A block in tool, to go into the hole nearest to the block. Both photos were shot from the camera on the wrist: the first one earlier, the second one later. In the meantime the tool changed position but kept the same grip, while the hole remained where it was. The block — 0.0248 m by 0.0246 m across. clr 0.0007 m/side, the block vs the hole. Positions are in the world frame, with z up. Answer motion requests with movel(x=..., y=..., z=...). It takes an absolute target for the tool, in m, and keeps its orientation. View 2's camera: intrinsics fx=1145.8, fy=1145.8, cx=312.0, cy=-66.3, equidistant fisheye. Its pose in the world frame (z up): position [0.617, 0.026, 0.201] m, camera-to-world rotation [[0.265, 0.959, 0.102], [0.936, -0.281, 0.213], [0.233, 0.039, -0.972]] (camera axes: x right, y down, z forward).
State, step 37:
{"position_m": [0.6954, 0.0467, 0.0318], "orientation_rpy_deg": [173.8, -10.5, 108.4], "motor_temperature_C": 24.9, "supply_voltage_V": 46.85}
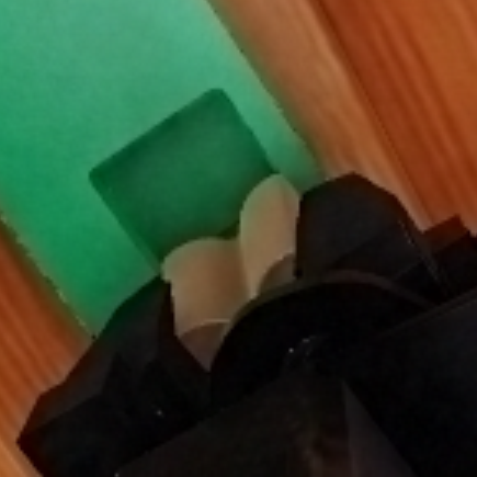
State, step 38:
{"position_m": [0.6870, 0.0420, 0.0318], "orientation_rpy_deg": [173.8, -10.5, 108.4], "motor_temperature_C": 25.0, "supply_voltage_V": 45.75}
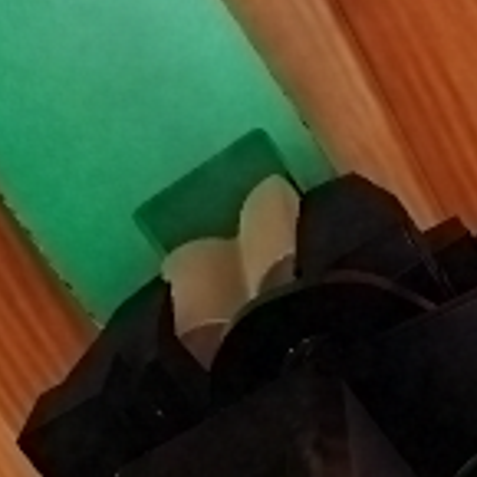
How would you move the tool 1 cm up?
movel(x=0.6870, y=0.0420, z=0.0418)

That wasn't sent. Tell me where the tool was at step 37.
[0.6954, 0.0467, 0.0318]

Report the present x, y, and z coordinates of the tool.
[0.6870, 0.0420, 0.0318]
